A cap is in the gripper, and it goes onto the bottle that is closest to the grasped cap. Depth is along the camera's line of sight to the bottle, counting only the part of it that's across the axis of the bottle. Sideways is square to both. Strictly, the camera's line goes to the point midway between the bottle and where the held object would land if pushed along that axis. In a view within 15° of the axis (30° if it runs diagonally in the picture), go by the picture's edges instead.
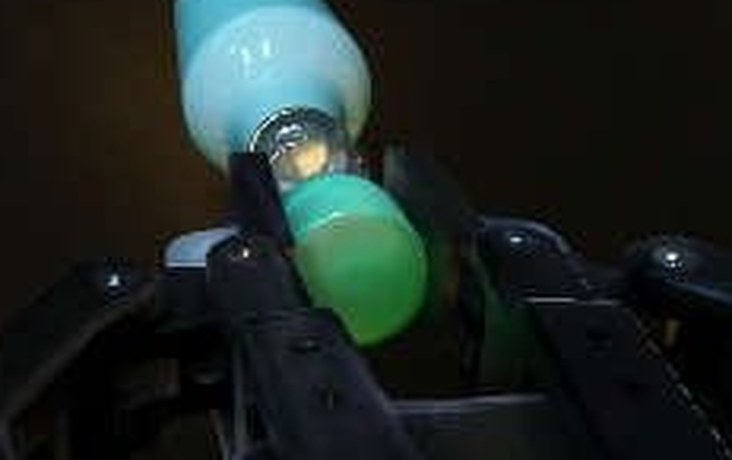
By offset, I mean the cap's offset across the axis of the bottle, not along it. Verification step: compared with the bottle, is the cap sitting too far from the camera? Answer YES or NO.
YES
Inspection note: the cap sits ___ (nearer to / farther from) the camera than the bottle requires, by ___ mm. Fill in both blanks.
Farther from, 1.8 mm
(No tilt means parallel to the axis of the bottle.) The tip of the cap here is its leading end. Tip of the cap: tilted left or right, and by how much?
Left by 4°
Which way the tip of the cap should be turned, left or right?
It should be turned to the right.
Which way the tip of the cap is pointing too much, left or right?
It points too much to the left.
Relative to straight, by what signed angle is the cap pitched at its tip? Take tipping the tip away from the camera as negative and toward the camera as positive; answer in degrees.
-9°
